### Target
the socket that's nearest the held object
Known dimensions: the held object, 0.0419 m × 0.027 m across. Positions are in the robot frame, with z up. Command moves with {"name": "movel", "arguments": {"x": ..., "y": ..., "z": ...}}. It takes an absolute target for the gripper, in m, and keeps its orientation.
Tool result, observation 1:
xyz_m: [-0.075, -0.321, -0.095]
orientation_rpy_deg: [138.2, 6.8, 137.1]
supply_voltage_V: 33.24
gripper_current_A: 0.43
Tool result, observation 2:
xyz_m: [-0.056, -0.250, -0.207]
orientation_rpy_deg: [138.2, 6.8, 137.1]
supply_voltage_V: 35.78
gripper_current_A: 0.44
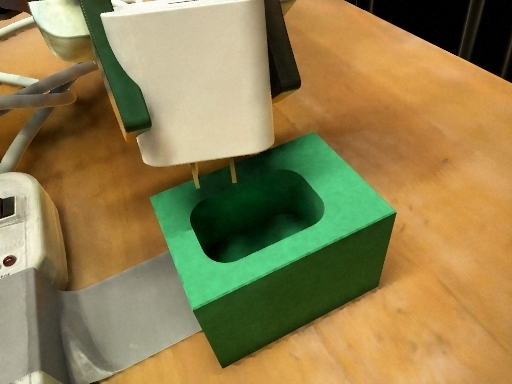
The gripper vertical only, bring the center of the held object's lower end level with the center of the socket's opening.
{"name": "movel", "arguments": {"x": -0.056, "y": -0.250, "z": -0.218}}

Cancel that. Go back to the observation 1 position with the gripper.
{"name": "movel", "arguments": {"x": -0.075, "y": -0.321, "z": -0.095}}

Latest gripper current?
0.44 A
